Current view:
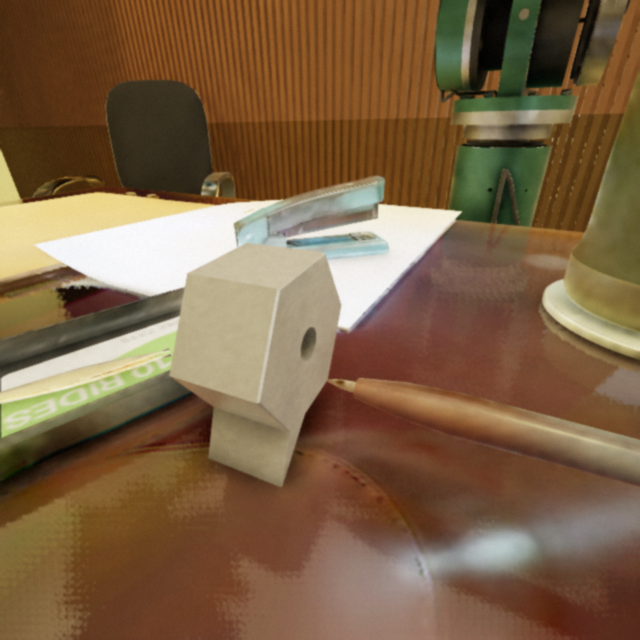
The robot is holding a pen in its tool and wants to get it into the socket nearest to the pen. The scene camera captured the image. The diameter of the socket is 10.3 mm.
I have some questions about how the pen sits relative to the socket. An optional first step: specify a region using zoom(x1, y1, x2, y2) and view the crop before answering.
zoom(260, 260, 460, 460)
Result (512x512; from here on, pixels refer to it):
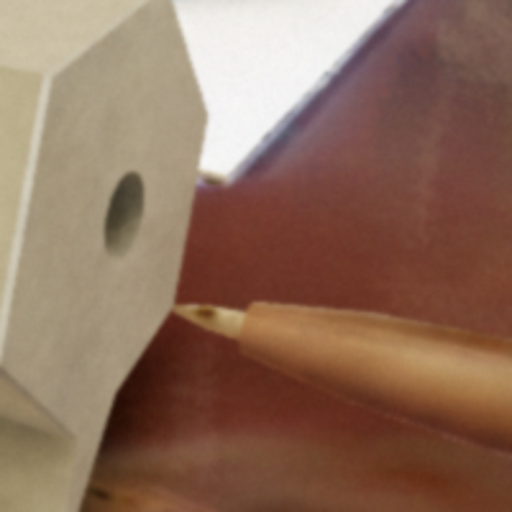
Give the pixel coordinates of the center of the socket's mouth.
[125, 215]
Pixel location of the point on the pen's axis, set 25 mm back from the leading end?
[409, 370]
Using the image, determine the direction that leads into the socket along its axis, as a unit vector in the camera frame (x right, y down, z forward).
[-0.91, -0.18, 0.37]
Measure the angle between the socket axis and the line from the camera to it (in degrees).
68°
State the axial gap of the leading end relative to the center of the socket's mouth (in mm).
8.0 mm
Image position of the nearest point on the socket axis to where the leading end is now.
[191, 231]
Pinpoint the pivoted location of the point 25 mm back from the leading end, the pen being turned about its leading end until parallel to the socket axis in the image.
[409, 370]
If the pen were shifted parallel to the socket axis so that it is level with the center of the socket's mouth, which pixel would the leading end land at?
[107, 290]
